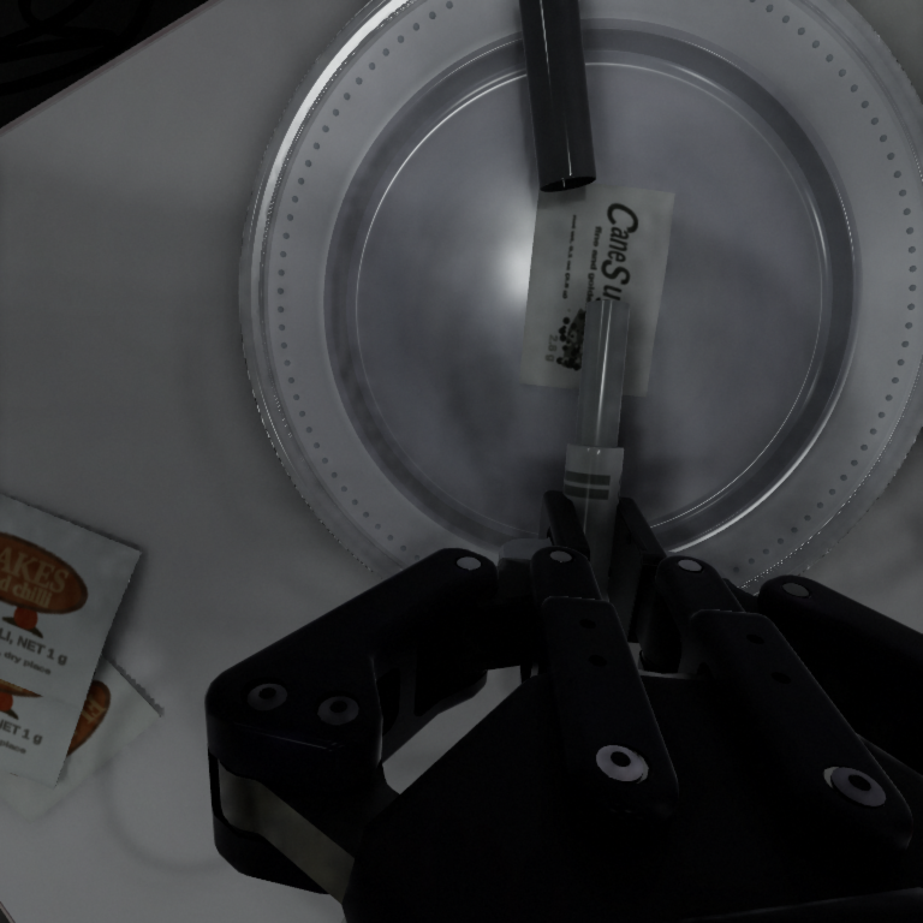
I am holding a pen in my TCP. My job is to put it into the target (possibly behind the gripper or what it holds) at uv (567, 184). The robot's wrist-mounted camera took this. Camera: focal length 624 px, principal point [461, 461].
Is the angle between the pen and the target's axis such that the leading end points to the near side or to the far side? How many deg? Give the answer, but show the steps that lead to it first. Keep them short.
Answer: If it were straight, the pen would be seen about 90° from end-on
It's seen about 80° from end-on
Its back end leans 90 - 80 = 10° to the near side, so its leading end points to the far side
Final answer: far side, 10°

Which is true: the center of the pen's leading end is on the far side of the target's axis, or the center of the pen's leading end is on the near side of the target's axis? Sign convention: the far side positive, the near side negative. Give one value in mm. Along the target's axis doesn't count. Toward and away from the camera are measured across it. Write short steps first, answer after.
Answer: Leading end at [608, 304], target at [567, 184]
Gap along the axis ≈ 30.9 mm
Pushed straight in, it lands at [595, 174]
Its miss has a component of 4.0 px to the near side
Scale that way ≈ 0.8 px/mm
Offset = 4.0 / 0.8 = 5.0 mm
Final answer: -5.0

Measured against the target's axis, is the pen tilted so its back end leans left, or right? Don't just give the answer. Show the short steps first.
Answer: Leading end at [608, 304]
50 mm back along its center line: [590, 498]
If it were straight, that would be at [626, 492]
The difference has a component of 36.4 px left
At about 3.86 px/mm, that's 36.4 / 3.86 = 9.4 mm
Its back end leans asin(9.4 / 50) = 11° that way, so its leading end points right
Final answer: left

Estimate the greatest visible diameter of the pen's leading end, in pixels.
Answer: 44 px

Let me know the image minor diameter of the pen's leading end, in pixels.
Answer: 7 px

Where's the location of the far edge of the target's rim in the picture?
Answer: [568, 189]

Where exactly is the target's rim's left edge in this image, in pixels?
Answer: [540, 189]

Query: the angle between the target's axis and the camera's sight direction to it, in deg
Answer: 80°

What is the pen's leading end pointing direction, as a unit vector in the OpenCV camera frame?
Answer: [0.07, -0.99, -0.09]
